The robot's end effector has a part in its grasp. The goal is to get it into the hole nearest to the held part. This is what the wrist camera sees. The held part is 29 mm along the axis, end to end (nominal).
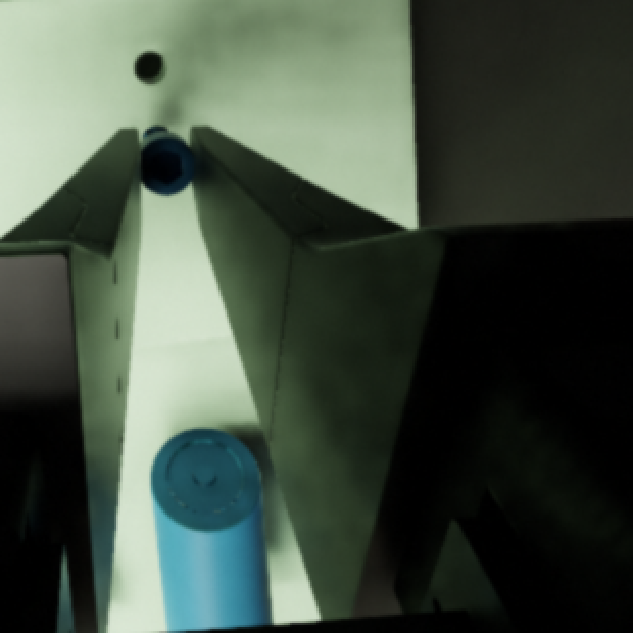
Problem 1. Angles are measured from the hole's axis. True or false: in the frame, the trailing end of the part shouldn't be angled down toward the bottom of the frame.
False

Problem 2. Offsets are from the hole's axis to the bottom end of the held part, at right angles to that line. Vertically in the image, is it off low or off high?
Low

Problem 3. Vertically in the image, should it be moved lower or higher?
Higher

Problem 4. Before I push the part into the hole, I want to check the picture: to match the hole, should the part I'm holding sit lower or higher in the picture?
higher

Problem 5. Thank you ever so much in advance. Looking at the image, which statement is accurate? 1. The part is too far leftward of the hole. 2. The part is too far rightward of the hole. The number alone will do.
2
